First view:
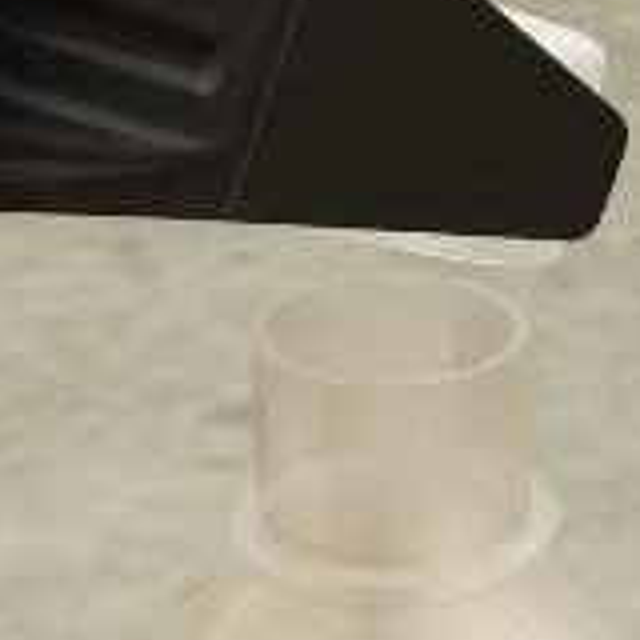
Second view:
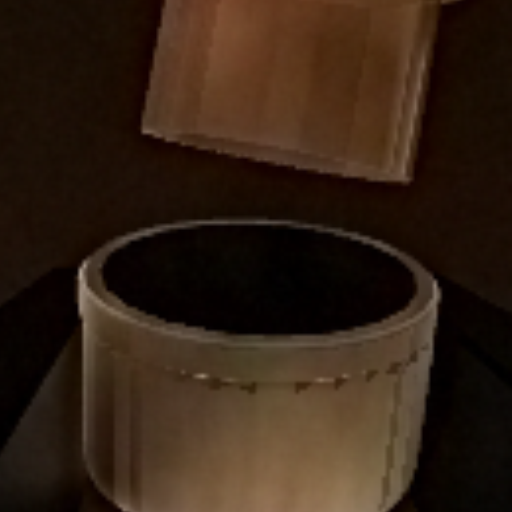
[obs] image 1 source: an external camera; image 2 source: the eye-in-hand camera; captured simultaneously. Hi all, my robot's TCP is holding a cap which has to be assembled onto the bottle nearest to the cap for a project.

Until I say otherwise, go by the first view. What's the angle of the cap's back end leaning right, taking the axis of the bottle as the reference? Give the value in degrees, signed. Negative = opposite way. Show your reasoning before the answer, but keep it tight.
Leading end at [378, 216]
10 mm back along its center line: [403, 104]
If it were straight, that would be at [375, 107]
The difference has a component of 28.0 px right
At about 11.64 px/mm, that's 28.0 / 11.64 = 2.4 mm
Its back end leans asin(2.4 / 10) = 14° that way, so its leading end points left
=> 14

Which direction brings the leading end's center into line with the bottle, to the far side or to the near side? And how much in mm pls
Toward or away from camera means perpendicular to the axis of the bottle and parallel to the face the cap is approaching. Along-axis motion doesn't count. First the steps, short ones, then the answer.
The first view: leading end at [378, 216], bottle at [390, 326]
The second view: leading end at [259, 271], bottle at [275, 156]
Let g be the gap along the axis, d the offset away from the first view's camera, and s the offset to the right in the first view
s ≈ -0.8 mm
In the first view it looks 9.6 mm out along the axis: 0.91 g + 0.41 d = 9.6
In the second view it looks 0.5 mm across the axis (right is positive): 0.94 d - 0.33 s = 0.5
Solving: g = 10.4 mm, d = 0.3 mm
=> 0.3 mm to the near side

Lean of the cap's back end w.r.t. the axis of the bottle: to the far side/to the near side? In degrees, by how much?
14° to the far side

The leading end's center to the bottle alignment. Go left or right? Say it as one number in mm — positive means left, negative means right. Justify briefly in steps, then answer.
Leading end at [378, 216], bottle at [390, 326]
Gap along the axis ≈ 10.4 mm
Pushed straight on, it lands at [381, 325]
Its miss has a component of 8.7 px left
Scale that way ≈ 11.33 px/mm
Offset = 8.7 / 11.33 = 0.8 mm
=> -0.8
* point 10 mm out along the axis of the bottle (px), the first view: [387, 221]
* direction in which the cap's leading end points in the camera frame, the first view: [-0.24, 0.95, 0.22]
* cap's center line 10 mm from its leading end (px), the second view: [254, 372]
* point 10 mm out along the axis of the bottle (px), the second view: [254, 265]
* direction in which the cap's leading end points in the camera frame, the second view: [0.00, -0.94, -0.35]
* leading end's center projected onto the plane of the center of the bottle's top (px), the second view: [281, 157]
